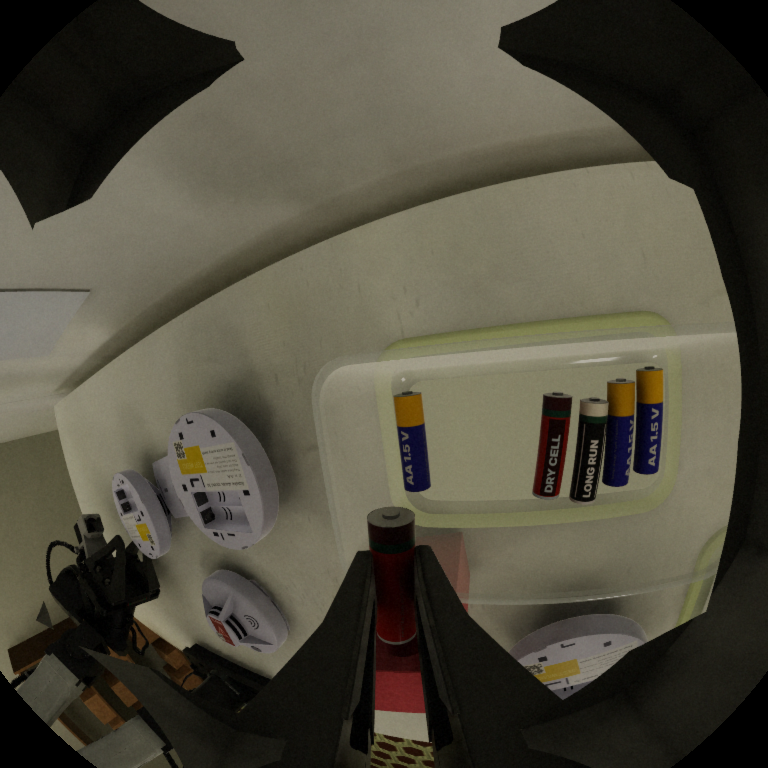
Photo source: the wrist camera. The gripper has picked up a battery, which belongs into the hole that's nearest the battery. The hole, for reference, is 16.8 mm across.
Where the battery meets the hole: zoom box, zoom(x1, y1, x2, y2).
zoom(290, 480, 520, 710)
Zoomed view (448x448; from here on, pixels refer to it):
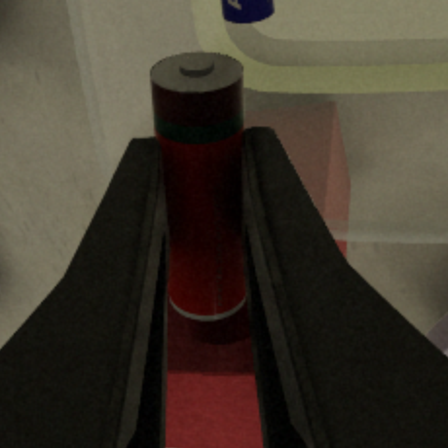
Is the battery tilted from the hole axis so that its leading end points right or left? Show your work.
Leading end at (208, 295)
50 mm back along its center line: (196, 63)
If it were straight, that would be at (133, 68)
The difference has a component of 61.0 px right
At about 6.67 px/mm, that's 61.0 / 6.67 = 9.1 mm
Its back end leans asin(9.1 / 50) = 10° that way, so its leading end points left
Answer: Left
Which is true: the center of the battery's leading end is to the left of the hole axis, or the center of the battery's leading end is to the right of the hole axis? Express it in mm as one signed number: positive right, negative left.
-2.2
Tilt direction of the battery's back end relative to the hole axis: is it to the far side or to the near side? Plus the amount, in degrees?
3° to the near side
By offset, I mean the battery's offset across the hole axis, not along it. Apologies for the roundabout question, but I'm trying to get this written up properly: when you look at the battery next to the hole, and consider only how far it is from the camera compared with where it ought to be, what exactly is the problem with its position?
It's too close to the camera
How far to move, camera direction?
2.4 mm away from the camera.
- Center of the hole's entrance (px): (227, 313)
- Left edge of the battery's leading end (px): (169, 301)
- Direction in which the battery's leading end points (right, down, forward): [0.05, 1.00, 0.06]
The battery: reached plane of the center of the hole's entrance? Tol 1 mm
No
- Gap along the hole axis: 9.2 mm
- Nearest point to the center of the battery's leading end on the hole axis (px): (216, 283)
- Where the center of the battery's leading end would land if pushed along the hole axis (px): (218, 325)
